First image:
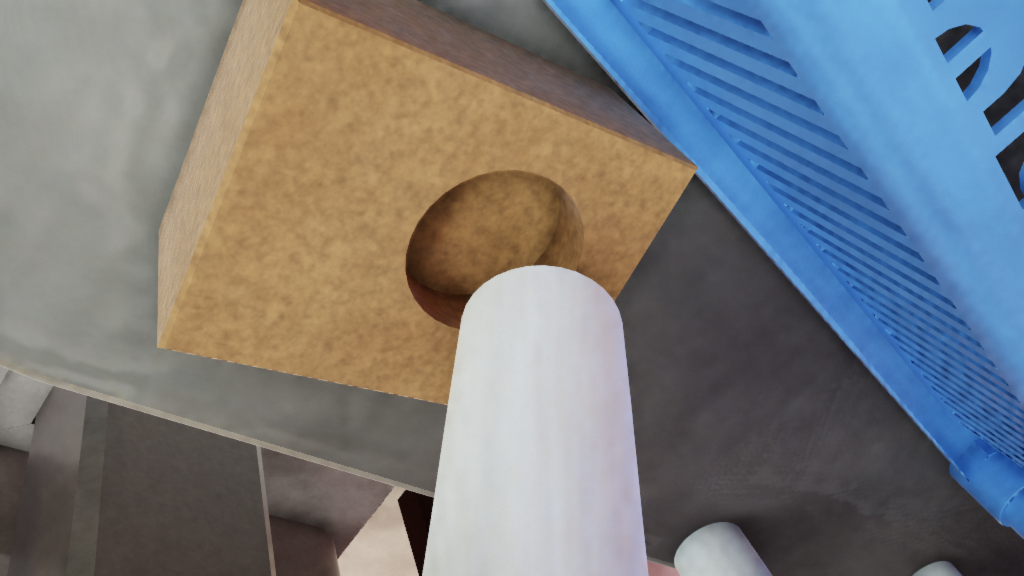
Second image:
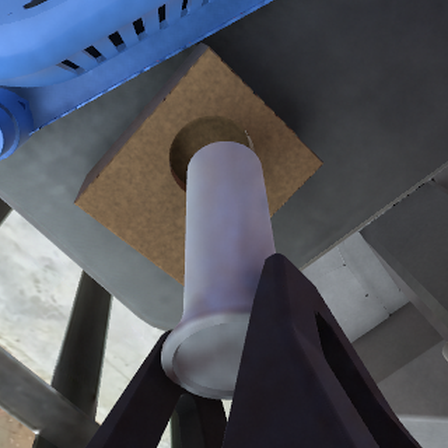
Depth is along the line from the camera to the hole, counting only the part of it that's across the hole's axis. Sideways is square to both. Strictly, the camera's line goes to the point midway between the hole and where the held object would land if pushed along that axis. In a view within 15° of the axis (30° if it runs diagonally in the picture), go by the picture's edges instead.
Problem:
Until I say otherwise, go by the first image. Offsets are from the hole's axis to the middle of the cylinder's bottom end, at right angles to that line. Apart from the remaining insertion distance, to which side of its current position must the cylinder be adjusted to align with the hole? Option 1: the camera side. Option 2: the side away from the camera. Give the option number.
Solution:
1
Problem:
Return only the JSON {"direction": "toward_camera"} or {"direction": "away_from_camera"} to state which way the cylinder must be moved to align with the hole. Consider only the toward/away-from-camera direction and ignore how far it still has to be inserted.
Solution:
{"direction": "toward_camera"}
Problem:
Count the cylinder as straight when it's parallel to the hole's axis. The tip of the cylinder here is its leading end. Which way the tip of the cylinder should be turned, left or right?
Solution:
It should be turned to the left.
